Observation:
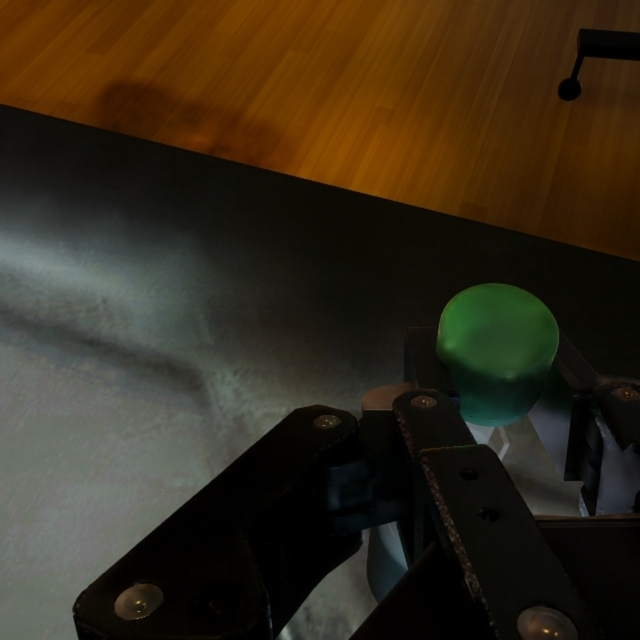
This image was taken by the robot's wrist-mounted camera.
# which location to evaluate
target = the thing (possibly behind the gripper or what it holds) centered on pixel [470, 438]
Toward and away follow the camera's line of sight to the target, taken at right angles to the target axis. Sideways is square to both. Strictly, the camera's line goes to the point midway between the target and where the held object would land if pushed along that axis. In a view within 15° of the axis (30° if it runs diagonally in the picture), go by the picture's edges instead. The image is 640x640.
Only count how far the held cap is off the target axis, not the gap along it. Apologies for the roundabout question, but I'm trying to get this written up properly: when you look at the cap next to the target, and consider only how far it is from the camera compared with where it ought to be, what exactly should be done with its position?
Move it closer to the camera

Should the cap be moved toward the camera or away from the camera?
toward the camera

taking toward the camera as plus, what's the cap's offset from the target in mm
-3 mm

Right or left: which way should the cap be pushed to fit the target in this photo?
It should be pushed to the right.

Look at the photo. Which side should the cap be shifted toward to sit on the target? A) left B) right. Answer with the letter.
B

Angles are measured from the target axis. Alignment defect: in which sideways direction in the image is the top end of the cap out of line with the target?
Left
